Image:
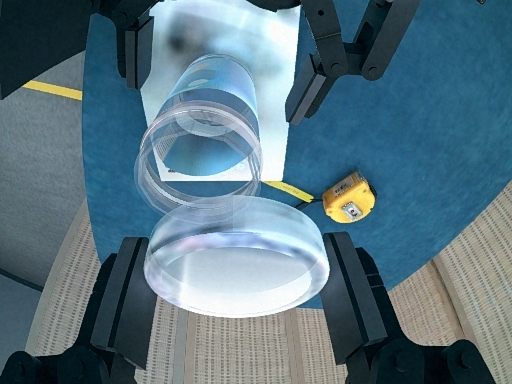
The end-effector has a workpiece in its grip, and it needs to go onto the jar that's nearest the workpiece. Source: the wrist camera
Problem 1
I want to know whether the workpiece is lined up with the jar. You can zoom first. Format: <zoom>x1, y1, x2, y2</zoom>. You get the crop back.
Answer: <zoom>100, 80, 390, 370</zoom>
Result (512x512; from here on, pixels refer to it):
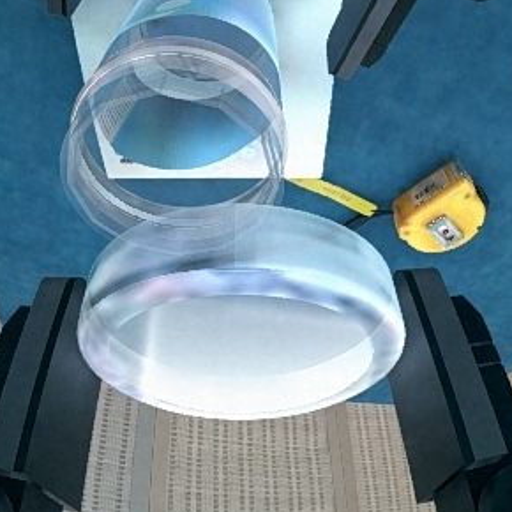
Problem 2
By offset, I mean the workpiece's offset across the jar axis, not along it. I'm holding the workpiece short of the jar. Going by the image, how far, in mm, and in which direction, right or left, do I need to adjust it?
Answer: 16 mm, left
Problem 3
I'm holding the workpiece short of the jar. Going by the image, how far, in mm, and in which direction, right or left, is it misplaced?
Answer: 16 mm, right
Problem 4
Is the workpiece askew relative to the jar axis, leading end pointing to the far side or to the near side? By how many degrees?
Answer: far side, 0.5°
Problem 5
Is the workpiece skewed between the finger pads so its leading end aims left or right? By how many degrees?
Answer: right, 0.5°
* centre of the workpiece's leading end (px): (240, 314)
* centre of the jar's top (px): (170, 187)
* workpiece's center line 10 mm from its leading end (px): (240, 363)
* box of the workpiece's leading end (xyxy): [88, 204, 392, 377]
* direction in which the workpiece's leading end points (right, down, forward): [-0.05, -0.68, 0.73]
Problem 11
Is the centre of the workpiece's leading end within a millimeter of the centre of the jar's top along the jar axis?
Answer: no
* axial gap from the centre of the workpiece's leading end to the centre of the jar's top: 31 mm
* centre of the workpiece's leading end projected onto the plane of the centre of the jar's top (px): (242, 197)
